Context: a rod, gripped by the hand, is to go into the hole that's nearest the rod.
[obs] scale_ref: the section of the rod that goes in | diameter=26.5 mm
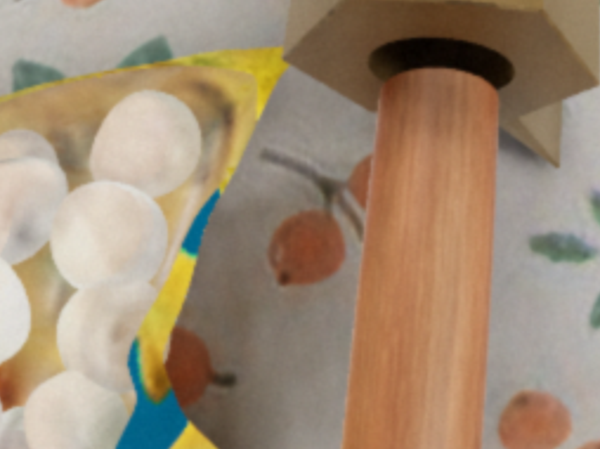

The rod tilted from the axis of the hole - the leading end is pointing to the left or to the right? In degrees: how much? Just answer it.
Left, 0.4°
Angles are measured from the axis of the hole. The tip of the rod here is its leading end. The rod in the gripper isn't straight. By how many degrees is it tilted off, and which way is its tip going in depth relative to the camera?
6.7°, tip away from the camera
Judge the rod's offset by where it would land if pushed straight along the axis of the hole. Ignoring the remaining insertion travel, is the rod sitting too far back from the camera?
Yes.
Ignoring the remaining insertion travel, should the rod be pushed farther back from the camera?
No.
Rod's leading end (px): (439, 97)
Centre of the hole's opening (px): (441, 69)
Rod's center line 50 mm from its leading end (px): (423, 318)
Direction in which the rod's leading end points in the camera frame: [0.08, -0.99, 0.13]
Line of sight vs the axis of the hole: 65.6°
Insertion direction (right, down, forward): [0.09, -1.00, 0.02]
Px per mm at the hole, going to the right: 4.7
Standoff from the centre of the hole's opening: 4 mm
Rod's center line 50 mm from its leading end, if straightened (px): (421, 322)
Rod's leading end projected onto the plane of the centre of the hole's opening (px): (441, 79)
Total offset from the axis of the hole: 5 mm
